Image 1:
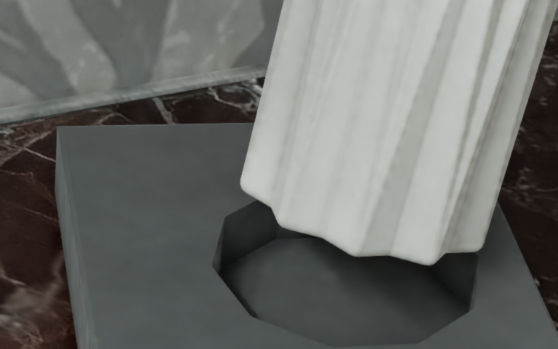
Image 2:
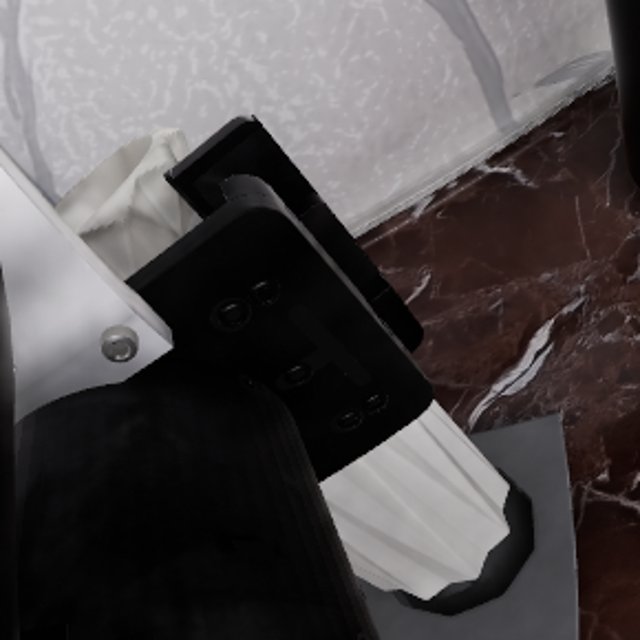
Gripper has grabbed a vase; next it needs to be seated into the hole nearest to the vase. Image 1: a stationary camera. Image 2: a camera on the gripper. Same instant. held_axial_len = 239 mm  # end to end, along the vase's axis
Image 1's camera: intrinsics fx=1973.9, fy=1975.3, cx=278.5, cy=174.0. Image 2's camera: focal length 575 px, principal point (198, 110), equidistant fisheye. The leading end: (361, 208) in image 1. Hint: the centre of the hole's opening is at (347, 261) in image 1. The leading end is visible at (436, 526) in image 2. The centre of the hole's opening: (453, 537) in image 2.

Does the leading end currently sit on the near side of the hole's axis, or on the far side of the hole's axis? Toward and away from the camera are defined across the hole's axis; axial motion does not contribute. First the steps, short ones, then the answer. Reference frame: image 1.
Image 1: leading end at (361, 208), hole at (347, 261)
Image 2: leading end at (436, 526), hole at (453, 537)
Let g be the gap along the axis, d the offset away from image 1's camera, and s the offset to the right in image 1
s ≈ 2.2 mm
In image 1 it looks 17.6 mm out along the axis: 0.8 g + 0.59 d = 17.6
In image 2 it looks 10.7 mm out along the axis: 0.3 g + 0.86 d + 0.41 s = 10.7
Solving: g = 18.3 mm, d = 5.0 mm
=> far side

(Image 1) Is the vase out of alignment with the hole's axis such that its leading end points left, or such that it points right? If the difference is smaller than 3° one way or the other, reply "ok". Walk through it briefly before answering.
Leading end at (361, 208)
50 mm back along its center line: (400, 65)
If it were straight, that would be at (380, 76)
The difference has a component of 18.7 px right
At about 3.23 px/mm, that's 18.7 / 3.23 = 5.8 mm
Its back end leans asin(5.8 / 50) = 7° that way, so its leading end points left
=> left

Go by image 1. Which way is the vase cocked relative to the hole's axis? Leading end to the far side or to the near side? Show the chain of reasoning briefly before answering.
If it were straight, the vase would be seen about 55° from end-on
It's seen about 67° from end-on
Its back end leans 67 - 55 = 12° to the far side, so its leading end points to the near side
=> near side

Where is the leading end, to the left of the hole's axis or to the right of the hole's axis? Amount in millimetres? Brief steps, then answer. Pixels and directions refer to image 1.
Leading end at (361, 208), hole at (347, 261)
Gap along the axis ≈ 18.1 mm
Pushed straight in, it lands at (354, 252)
Its miss has a component of 6.7 px right
Scale that way ≈ 3.07 px/mm
Offset = 6.7 / 3.07 = 2.2 mm
=> right, 2.2 mm
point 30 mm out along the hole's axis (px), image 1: (357, 185)
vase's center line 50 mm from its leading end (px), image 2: (392, 490)
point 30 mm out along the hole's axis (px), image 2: (439, 527)
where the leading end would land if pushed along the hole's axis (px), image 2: (445, 532)
